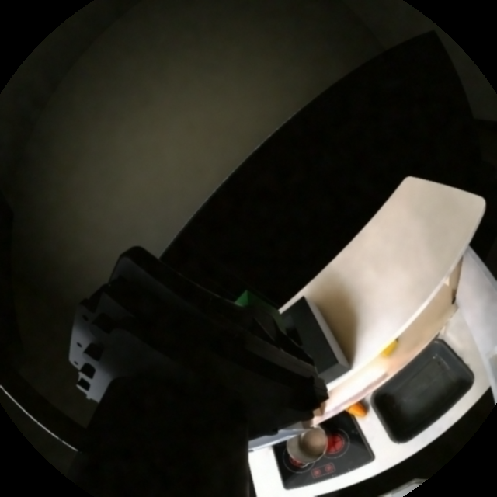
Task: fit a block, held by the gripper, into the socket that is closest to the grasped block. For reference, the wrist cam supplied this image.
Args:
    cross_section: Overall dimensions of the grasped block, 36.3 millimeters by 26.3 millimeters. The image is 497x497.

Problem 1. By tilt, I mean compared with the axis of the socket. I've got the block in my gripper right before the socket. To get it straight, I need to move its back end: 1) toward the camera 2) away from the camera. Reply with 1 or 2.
1

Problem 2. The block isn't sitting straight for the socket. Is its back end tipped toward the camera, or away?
Away

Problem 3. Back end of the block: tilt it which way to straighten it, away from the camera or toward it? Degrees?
Toward the camera, 9°

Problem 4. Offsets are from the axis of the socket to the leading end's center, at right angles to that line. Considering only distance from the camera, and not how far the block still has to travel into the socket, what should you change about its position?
Move it farther from the camera

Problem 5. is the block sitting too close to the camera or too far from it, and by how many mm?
too close to the camera, 9 mm

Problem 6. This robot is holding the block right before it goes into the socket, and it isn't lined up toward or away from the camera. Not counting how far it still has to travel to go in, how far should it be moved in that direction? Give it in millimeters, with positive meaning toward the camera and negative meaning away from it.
-9 mm

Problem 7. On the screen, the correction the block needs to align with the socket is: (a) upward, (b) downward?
(a) upward

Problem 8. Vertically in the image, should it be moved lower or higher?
Higher
